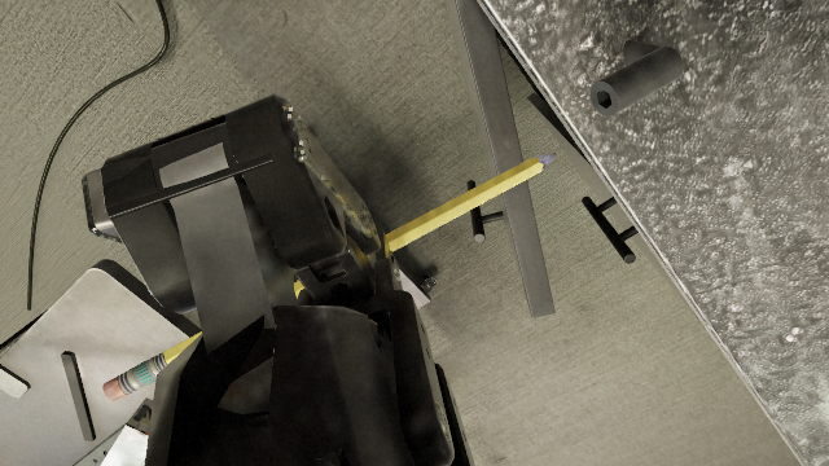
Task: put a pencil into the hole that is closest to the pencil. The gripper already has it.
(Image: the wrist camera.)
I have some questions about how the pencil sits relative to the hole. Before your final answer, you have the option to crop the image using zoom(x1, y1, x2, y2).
zoom(460, 30, 630, 200)
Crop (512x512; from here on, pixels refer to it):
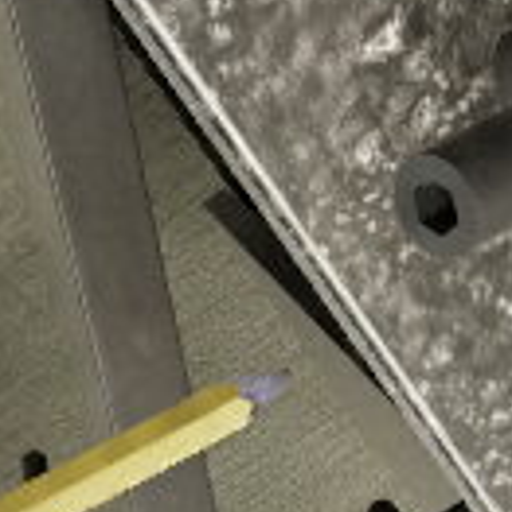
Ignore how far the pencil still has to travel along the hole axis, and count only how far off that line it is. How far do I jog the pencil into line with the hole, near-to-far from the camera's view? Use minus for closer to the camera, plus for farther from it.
-3.6 mm
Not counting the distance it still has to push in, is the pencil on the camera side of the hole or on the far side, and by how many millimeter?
On the far side, 3.6 mm.
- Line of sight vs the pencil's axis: 54°
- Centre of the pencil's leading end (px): (288, 374)
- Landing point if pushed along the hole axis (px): (455, 280)
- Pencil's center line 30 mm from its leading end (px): (123, 461)
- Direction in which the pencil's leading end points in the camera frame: [0.85, -0.45, 0.28]
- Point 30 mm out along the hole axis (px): (270, 298)
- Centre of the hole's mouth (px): (435, 207)
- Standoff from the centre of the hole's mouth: 31.0 mm
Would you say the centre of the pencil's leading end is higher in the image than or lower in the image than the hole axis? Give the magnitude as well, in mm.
Lower, 10.9 mm
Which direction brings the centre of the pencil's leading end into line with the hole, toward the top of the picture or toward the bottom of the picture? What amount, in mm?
Up, 10.9 mm
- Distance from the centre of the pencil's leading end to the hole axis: 11.4 mm
